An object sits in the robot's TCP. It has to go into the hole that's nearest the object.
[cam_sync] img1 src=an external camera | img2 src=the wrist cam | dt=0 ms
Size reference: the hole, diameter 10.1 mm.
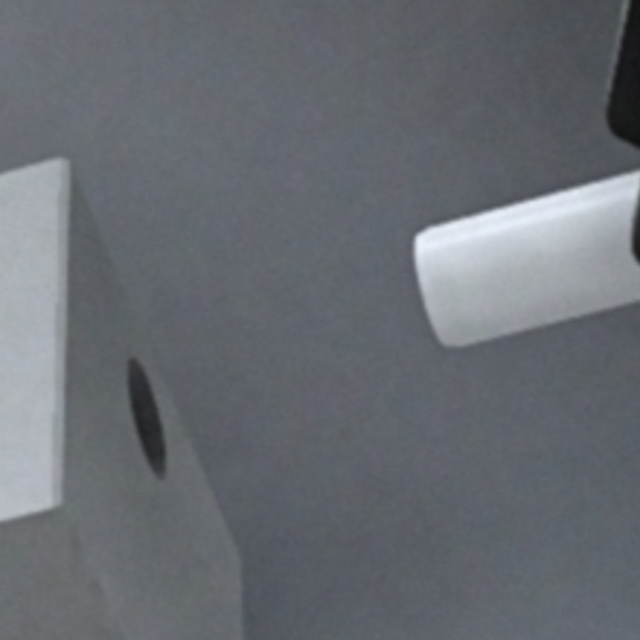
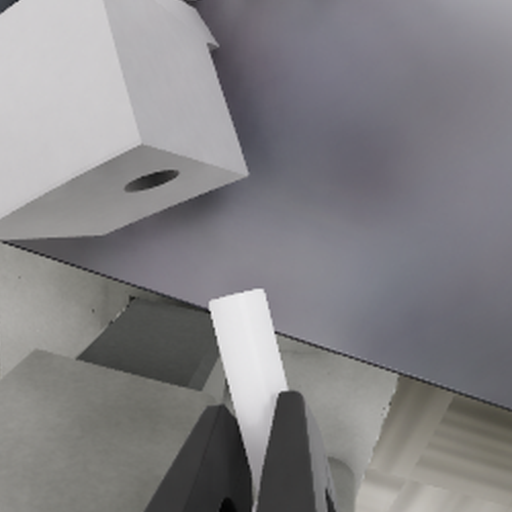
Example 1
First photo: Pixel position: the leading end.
(432, 290)
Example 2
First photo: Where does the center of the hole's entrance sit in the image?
(147, 418)
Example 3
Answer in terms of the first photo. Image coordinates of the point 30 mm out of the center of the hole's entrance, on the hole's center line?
(522, 324)
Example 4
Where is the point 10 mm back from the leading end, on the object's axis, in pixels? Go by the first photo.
(557, 257)
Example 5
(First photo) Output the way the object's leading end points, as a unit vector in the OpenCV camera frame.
[-0.90, 0.22, 0.38]
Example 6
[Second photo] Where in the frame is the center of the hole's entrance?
(151, 181)
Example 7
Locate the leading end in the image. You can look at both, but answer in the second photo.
(235, 294)
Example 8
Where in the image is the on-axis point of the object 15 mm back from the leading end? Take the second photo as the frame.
(256, 381)
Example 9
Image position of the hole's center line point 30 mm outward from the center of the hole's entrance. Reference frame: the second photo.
(202, 346)
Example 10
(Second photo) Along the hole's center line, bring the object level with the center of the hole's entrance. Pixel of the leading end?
(195, 164)
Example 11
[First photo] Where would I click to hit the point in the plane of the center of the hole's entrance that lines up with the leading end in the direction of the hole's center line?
(151, 362)
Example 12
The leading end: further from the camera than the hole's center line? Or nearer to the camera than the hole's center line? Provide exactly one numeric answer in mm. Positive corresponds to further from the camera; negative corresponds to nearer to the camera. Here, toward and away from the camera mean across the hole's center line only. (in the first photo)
7.1
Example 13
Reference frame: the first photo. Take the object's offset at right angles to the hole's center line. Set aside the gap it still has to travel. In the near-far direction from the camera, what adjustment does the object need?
Move it nearer the camera.
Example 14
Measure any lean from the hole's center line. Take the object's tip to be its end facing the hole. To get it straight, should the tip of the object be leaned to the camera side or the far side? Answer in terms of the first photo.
Lean it 4° to the camera side.
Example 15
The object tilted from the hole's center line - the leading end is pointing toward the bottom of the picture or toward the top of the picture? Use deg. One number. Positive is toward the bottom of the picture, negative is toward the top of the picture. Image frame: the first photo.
0
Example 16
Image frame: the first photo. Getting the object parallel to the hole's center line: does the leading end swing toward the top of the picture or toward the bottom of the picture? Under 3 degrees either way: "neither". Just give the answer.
neither
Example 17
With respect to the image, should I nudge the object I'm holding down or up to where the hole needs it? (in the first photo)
down
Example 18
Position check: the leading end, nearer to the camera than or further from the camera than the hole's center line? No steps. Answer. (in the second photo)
Nearer
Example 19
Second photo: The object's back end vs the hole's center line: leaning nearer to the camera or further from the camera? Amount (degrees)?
2 degrees nearer
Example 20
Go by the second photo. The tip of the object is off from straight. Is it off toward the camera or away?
away
